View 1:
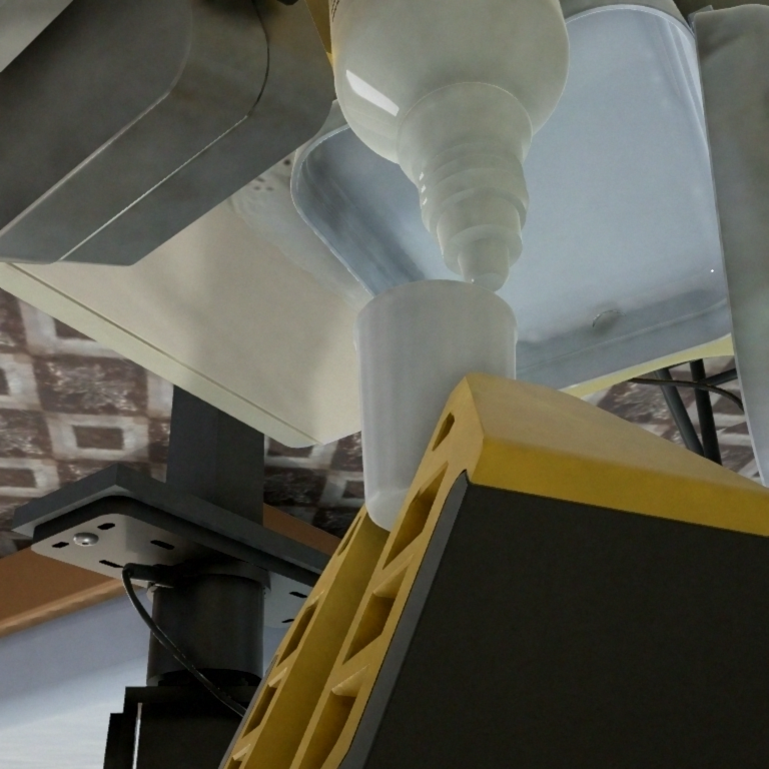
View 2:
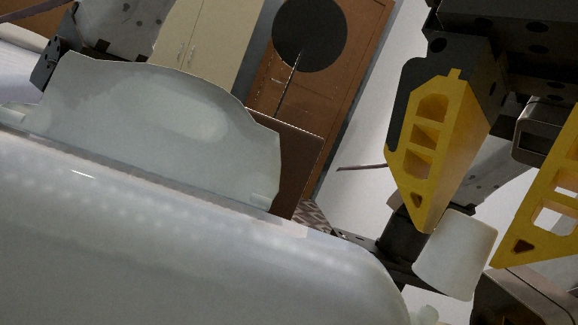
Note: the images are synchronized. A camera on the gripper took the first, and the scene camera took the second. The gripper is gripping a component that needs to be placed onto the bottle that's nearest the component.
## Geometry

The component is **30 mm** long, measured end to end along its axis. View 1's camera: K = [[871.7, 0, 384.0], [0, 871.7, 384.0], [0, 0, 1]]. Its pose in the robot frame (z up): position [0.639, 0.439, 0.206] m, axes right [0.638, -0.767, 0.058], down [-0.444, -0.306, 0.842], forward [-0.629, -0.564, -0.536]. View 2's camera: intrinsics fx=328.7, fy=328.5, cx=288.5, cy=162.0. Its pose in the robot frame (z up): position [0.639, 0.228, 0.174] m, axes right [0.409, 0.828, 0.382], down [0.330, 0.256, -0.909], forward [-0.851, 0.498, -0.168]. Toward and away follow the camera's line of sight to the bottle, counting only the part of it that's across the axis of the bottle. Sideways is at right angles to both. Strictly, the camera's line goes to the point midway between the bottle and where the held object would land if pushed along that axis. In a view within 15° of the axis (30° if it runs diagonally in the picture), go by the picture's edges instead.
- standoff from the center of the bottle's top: 8.1 mm
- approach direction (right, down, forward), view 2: [-0.38, 0.91, 0.17]
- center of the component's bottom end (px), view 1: (434, 329)
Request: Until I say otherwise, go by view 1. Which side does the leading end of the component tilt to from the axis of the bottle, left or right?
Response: right
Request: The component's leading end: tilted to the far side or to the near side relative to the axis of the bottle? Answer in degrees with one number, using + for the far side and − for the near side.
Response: 0
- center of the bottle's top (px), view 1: (487, 283)
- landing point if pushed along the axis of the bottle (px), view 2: (431, 299)
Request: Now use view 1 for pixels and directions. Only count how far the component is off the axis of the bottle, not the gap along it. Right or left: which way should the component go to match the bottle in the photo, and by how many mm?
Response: Right, 9.0 mm
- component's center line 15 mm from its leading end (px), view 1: (437, 415)
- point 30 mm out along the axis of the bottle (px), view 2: (468, 243)
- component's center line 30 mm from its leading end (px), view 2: (472, 218)
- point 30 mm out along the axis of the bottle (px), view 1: (514, 453)
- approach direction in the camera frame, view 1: [-0.06, -0.84, 0.54]
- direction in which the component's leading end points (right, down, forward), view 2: [-0.39, 0.91, 0.11]
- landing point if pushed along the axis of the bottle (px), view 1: (430, 287)
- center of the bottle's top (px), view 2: (432, 308)
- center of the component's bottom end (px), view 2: (439, 283)
